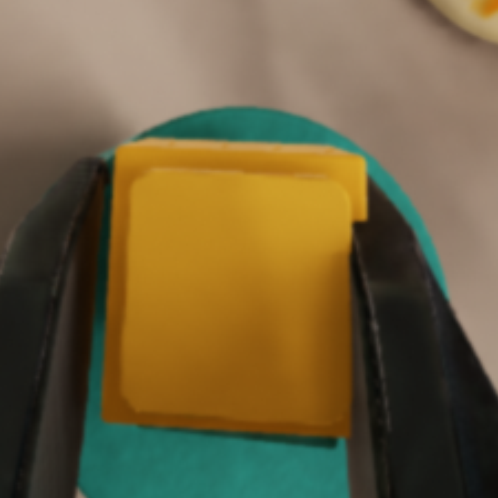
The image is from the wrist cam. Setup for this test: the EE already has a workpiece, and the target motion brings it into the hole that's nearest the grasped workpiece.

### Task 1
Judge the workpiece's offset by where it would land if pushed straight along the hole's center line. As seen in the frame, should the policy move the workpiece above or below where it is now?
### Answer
Below
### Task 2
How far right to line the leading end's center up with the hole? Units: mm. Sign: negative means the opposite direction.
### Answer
2.7
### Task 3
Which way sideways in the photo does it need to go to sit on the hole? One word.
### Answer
right
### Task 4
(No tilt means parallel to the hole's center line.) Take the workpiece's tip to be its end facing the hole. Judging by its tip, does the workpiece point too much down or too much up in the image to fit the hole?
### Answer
up
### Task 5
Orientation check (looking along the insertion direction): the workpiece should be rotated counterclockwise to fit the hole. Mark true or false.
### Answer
False
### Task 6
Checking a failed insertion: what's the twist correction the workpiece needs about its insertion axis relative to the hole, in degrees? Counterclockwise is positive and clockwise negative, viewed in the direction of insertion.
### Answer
-5°
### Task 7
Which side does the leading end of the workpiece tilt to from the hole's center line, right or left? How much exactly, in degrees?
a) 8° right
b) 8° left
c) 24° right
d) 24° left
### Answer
a
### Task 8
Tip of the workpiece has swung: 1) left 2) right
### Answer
2
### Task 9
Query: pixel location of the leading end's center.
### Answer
[236, 243]
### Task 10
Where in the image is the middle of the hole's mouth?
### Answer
[246, 326]
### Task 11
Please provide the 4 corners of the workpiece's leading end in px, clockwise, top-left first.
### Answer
[143, 137], [333, 145], [334, 355], [134, 344]
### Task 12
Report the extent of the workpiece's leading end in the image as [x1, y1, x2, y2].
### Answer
[134, 137, 334, 355]
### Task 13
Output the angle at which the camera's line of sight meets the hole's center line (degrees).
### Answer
13°
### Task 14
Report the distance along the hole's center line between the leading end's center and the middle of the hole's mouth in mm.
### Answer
Can't tell exactly when looking along the axis: roughly 4 to 22 mm. A look from the side would settle it.
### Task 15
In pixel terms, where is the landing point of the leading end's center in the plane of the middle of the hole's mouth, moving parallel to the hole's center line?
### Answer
[229, 238]
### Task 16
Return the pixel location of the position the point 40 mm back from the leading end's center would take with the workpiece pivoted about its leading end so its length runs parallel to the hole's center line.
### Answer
[283, 276]
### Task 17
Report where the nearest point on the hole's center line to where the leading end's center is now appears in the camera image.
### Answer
[254, 335]
